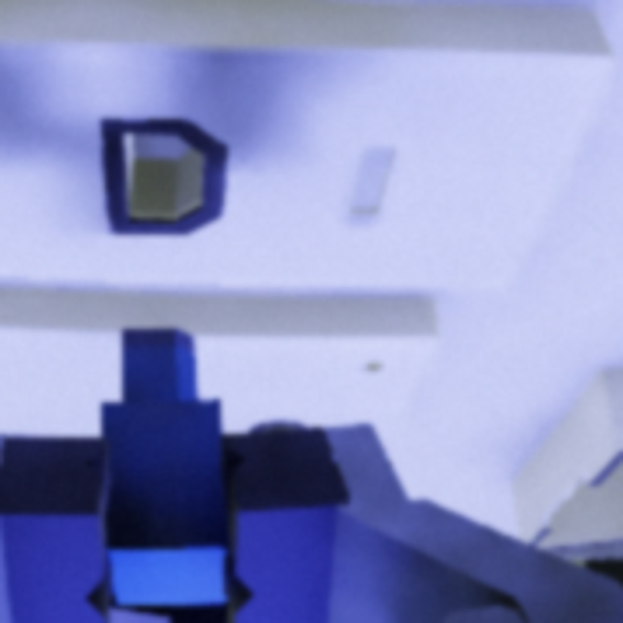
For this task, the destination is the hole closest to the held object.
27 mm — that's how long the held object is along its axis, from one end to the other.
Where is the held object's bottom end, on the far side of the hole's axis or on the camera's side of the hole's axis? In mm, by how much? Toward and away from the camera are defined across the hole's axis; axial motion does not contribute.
far side, 5 mm
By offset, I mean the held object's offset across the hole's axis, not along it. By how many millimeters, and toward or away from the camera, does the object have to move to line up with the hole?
5 mm toward the camera.
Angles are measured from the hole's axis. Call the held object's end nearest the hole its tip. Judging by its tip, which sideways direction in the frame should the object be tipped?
Right
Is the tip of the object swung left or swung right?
It's swung left.
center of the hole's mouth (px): [164, 182]
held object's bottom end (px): [160, 364]
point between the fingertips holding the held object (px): [165, 487]
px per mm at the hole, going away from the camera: 4.8
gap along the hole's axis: 24 mm
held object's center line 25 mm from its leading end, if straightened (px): [150, 565]
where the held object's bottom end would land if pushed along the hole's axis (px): [167, 203]
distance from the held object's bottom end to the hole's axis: 5 mm
